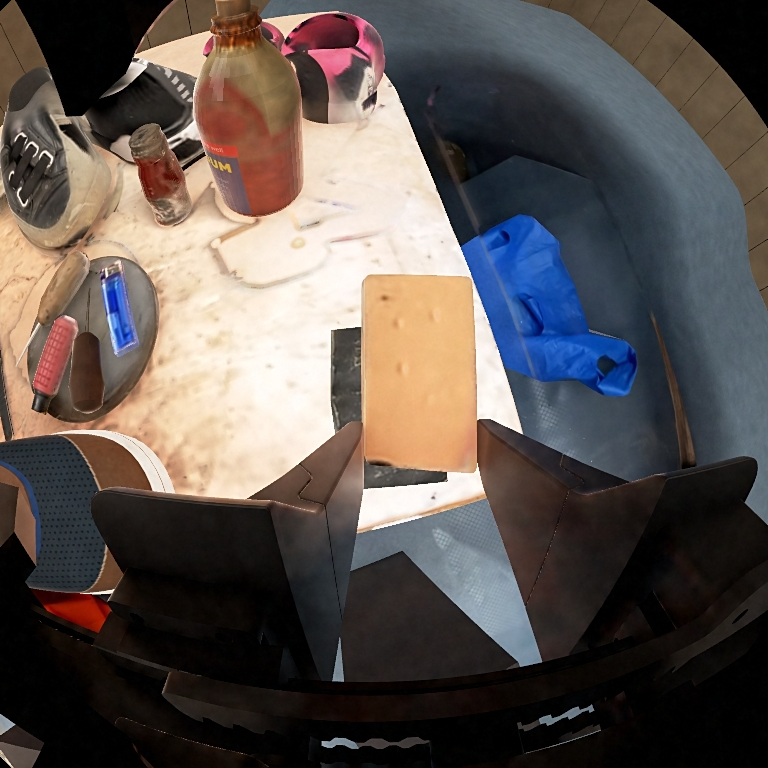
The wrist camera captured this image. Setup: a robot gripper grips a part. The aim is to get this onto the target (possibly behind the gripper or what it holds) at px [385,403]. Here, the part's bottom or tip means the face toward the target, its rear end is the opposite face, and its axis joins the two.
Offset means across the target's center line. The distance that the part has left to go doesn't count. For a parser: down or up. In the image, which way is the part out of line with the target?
down

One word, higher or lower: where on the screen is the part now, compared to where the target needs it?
lower

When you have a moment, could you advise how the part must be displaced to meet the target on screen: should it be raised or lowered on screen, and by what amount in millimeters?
Raised, 10 mm

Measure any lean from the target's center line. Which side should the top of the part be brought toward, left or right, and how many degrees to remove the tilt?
Right, 4°

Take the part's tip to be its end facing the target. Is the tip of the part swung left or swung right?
It's swung right.

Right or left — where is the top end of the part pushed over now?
It is pushed over to the left.

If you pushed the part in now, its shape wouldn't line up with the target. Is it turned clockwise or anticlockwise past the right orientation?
It's turned clockwise past it.

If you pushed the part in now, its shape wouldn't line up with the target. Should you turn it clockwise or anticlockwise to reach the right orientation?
Turn it anticlockwise.

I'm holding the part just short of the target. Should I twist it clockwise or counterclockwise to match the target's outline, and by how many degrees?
Counterclockwise, 5 degrees.

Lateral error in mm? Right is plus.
-7 mm

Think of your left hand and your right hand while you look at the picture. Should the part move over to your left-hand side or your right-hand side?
It should move over to the right-hand side.

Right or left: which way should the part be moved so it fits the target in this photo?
right

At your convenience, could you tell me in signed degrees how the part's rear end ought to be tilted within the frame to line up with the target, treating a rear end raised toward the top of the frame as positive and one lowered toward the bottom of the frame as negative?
+9°
